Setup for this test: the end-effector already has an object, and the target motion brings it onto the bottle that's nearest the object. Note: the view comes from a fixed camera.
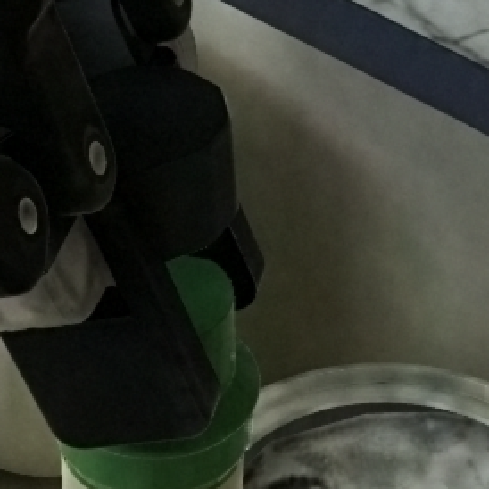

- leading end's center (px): (147, 210)
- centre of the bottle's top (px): (155, 292)
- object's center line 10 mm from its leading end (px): (139, 145)
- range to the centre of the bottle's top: 30.7 cm
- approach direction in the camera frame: [-0.11, 0.77, 0.63]
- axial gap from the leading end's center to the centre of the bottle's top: 15 mm
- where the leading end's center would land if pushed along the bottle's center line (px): (146, 299)
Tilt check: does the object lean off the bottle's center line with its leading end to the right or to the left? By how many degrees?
right, 6.0°
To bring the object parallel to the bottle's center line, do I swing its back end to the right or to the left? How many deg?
right, 6.0°
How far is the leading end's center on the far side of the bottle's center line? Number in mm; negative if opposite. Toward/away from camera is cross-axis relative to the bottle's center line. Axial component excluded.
-1
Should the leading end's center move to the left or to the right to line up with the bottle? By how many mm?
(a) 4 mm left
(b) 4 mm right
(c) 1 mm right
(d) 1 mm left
c
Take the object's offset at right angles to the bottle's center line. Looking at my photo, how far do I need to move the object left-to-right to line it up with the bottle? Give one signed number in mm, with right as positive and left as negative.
+1 mm
